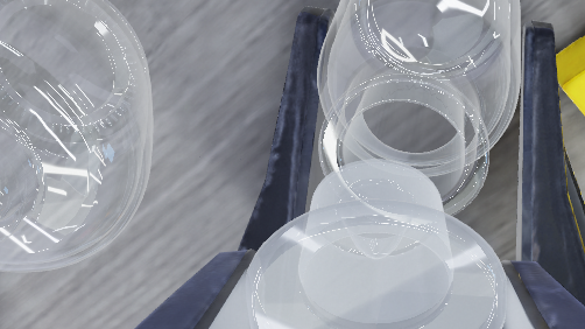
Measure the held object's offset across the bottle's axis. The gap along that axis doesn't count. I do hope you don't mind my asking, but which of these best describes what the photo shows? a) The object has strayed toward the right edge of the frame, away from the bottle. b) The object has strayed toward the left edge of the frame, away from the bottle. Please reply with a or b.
b

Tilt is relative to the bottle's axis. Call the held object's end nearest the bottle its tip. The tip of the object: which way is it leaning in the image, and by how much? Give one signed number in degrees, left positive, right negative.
7.9°

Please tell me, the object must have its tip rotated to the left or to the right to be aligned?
To the right.

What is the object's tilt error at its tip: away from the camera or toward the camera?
The tip is off by 7.2° toward the camera.

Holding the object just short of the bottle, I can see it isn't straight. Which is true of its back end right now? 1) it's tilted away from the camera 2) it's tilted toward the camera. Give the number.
1

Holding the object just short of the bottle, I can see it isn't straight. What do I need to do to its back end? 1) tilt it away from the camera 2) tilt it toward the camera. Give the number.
2

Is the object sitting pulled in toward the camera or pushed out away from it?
Pulled in toward the camera, 7 mm.
